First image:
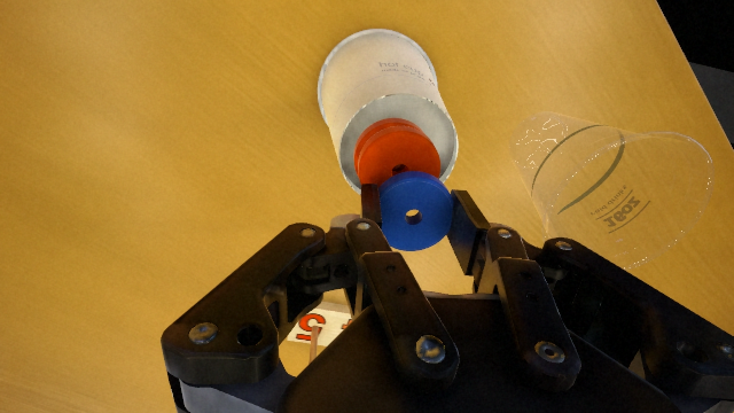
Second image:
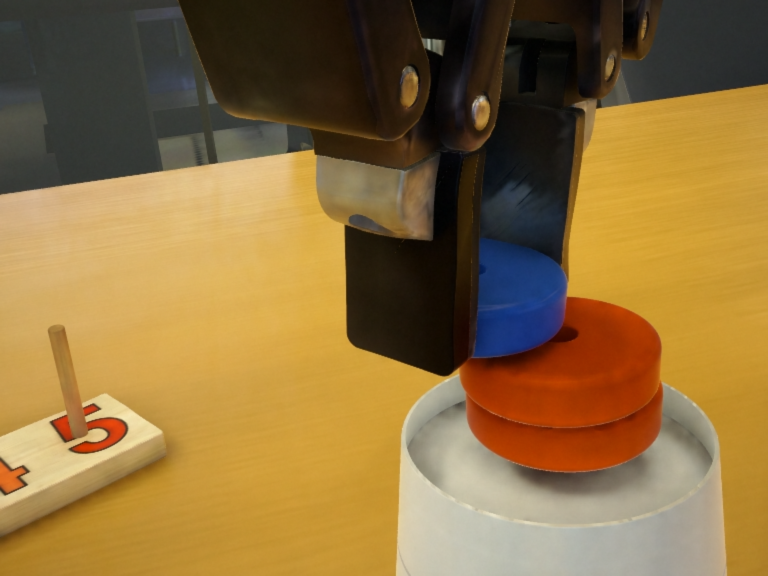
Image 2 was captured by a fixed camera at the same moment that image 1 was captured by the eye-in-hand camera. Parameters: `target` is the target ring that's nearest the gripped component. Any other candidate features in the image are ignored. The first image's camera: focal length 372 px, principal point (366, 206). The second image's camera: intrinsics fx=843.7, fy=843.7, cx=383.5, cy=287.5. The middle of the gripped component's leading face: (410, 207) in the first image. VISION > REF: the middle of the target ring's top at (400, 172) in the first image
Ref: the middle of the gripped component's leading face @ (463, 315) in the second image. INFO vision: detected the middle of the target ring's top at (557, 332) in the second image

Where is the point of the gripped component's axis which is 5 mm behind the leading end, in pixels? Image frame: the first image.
(412, 212)
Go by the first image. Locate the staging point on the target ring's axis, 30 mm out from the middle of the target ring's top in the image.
(411, 207)
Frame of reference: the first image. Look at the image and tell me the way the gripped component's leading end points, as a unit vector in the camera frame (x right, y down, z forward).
[-0.03, -0.45, 0.89]
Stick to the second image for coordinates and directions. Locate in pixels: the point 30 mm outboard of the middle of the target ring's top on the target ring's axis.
(557, 177)
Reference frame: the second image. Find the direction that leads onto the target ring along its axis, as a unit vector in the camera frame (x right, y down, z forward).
[0.08, 0.92, 0.39]
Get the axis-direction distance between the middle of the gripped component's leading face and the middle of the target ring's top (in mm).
3.1 mm
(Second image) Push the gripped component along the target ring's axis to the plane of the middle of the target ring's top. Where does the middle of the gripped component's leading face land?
(464, 330)
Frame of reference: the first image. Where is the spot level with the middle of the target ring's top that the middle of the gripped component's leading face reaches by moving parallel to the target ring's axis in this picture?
(409, 203)
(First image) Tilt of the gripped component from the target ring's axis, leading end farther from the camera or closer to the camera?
Farther
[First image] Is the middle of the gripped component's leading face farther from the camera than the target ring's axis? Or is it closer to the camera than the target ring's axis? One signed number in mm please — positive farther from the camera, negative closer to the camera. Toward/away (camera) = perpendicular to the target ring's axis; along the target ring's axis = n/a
+17.5
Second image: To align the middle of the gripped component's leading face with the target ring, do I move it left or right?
Right
